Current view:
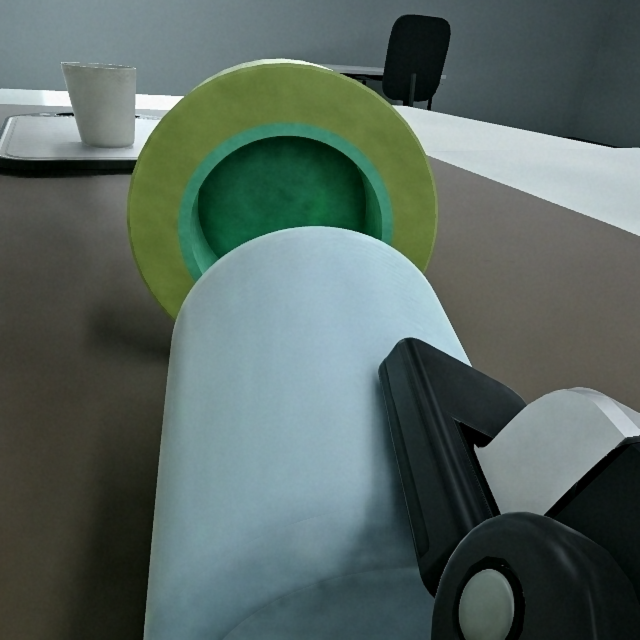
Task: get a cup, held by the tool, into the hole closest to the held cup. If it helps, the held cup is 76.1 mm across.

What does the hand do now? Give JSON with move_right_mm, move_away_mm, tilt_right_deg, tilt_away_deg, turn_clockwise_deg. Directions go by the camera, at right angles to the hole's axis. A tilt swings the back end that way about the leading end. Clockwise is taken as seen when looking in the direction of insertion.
{"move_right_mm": -0.3, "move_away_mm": -5.9, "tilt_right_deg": 0, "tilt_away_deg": 5, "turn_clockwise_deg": 0}
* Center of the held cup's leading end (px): (312, 360)
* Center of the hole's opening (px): (288, 236)
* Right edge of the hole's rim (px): (382, 219)
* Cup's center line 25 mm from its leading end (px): (322, 414)
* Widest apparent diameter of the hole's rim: 192 px
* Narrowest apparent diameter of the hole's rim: 183 px
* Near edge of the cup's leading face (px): (287, 228)
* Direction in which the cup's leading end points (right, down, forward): [-0.11, -0.43, 0.90]
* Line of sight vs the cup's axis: 30 degrees
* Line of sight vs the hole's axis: 20 degrees
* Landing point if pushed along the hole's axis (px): (291, 249)
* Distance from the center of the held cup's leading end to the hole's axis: 5.9 mm
